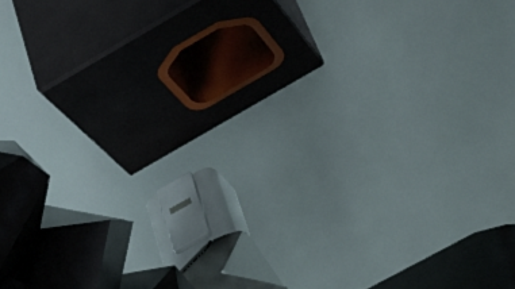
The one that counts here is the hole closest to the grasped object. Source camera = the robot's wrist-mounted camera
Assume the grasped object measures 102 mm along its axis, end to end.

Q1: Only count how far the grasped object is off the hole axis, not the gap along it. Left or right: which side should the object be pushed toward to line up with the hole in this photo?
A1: right
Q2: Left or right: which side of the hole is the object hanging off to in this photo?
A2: left
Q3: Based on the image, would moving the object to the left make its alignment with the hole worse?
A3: Yes
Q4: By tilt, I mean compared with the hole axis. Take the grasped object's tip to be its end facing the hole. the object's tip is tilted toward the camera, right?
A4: no
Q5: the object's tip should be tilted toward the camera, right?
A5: yes
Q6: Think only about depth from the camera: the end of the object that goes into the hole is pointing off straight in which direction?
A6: Away from the camera
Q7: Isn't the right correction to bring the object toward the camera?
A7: Yes
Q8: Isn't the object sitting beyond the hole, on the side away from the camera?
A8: Yes
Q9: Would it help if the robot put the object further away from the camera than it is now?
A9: No
